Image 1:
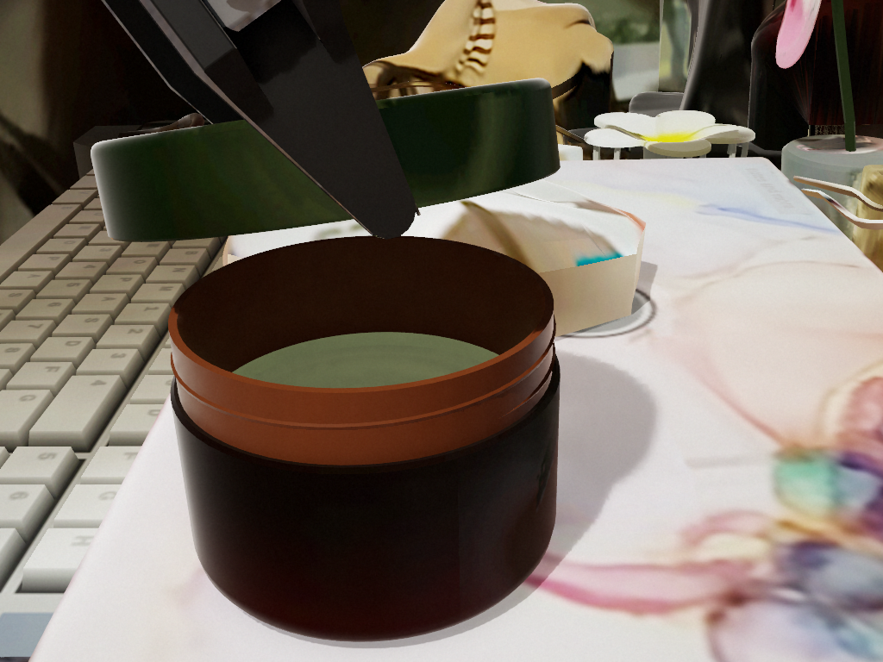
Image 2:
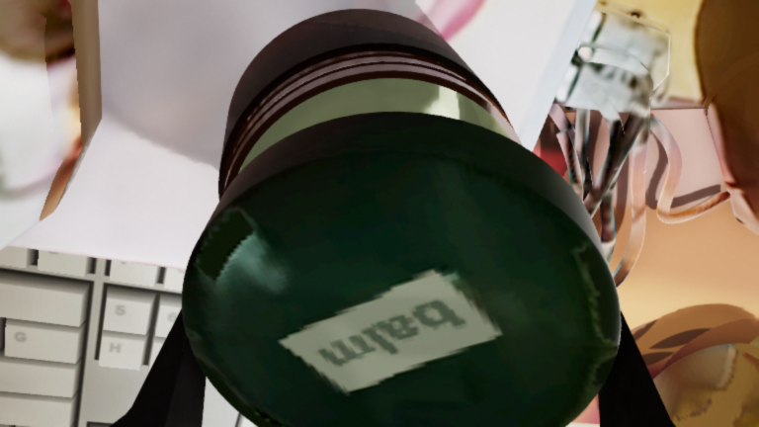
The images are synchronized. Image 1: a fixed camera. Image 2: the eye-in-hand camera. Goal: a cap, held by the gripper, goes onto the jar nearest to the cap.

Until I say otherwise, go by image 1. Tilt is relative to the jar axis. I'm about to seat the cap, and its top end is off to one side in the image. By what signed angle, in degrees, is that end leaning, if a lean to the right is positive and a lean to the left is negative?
-5.4°
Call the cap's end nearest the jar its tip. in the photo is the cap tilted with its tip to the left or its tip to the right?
right
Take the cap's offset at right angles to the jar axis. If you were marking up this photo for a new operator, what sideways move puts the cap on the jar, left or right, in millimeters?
Right, 3 mm
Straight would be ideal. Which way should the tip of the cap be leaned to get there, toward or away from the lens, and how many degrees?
Away from the lens, 13.0°
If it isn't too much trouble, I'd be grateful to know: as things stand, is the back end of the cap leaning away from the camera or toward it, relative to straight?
Away
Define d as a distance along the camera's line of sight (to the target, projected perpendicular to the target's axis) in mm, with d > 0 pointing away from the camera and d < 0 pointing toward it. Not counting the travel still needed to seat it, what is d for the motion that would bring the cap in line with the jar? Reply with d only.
1
